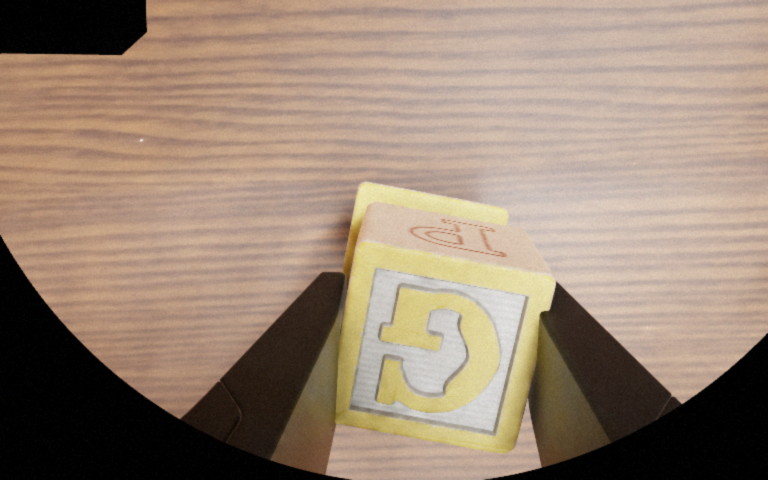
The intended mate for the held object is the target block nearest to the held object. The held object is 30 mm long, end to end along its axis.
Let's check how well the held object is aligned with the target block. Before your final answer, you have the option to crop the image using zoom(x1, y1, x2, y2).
zoom(220, 130, 550, 460)
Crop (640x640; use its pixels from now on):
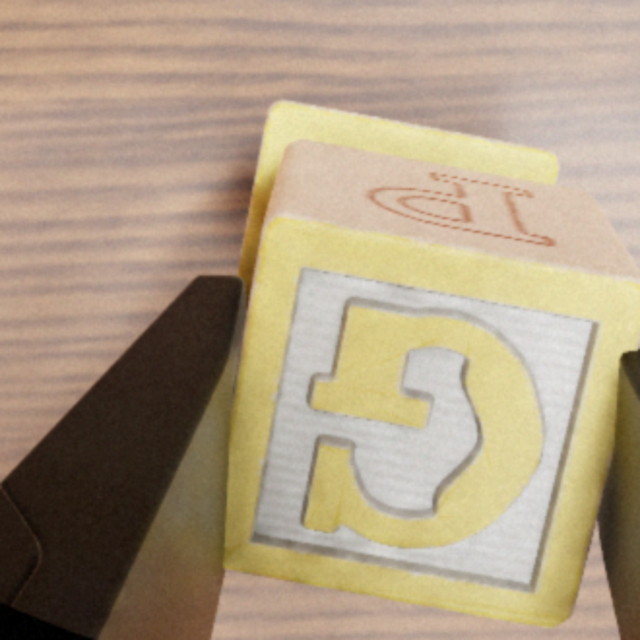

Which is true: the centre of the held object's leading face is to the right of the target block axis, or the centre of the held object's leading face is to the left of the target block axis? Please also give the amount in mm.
right, 2.1 mm

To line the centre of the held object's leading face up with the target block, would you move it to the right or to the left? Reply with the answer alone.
left

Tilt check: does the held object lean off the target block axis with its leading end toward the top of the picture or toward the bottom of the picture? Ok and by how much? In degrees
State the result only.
up, 12.0 degrees

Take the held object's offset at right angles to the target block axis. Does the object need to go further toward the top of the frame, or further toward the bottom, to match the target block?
Further toward the top

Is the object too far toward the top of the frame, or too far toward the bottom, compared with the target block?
Too far toward the bottom

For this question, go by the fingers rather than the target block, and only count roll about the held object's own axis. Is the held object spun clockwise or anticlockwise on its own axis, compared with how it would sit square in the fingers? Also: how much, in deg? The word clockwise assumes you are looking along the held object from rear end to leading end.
clockwise, 9.4 degrees

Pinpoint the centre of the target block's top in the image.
[388, 271]

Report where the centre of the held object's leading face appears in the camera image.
[411, 311]

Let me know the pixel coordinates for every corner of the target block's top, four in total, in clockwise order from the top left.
[268, 94], [566, 150], [508, 446], [213, 390]

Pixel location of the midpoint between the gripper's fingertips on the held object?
[393, 329]

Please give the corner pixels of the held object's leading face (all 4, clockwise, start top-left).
[286, 134], [598, 192], [530, 480], [234, 425]

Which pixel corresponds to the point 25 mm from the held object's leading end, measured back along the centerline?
[420, 406]

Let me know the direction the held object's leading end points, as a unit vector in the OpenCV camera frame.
[0.03, -0.24, 0.97]

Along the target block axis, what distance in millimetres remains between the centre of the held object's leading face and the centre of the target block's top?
Unclear when looking along the axis: probably 0 to 13 mm. A side view would help.

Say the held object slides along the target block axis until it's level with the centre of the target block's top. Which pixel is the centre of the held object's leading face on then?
[409, 306]
